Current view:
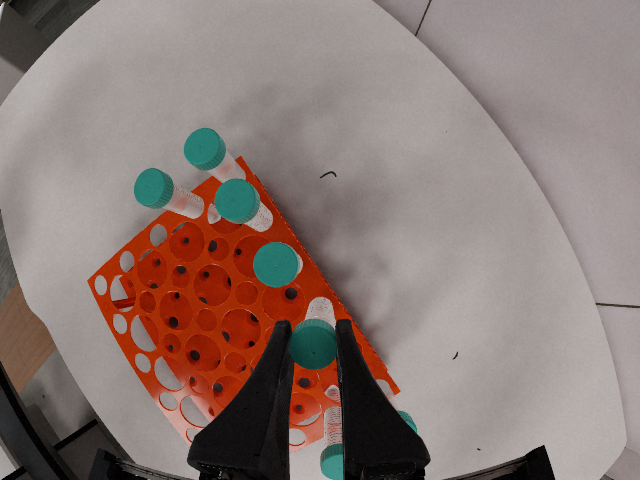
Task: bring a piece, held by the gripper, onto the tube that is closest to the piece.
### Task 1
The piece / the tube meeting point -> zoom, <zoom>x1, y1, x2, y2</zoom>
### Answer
<zoom>270, 300, 370, 400</zoom>
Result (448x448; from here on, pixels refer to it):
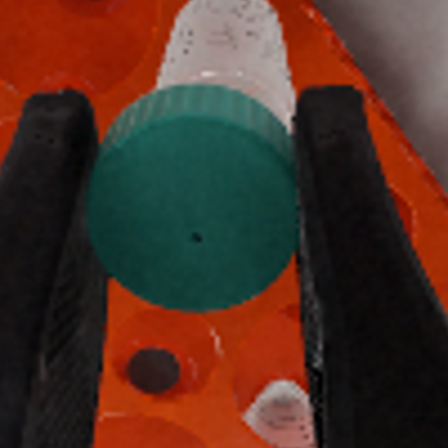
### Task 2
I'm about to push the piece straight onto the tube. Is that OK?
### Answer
No. Tilt the piece's rear end 6 deg up in the image, pivoting on its leading end. Shift the piece 2.4 mm right and 3.5 mm up in the image. Then push it straight on.
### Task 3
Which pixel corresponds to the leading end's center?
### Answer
(198, 180)
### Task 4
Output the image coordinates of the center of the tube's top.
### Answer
(221, 143)
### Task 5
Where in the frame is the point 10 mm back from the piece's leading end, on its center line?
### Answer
(193, 216)
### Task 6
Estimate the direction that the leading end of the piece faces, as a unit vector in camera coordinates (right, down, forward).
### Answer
[0.03, -0.02, 1.00]
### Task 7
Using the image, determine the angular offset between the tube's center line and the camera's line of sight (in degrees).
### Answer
14
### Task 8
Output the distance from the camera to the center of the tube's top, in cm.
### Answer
13.9 cm
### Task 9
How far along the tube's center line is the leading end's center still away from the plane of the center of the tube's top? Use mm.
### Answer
Hard to tell when looking along the axis: roughly 0 to 9 mm. A look from the side would help.
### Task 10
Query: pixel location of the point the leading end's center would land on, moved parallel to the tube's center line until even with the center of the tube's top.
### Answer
(199, 174)
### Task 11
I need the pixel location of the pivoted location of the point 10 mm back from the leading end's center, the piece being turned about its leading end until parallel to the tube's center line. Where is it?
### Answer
(195, 207)
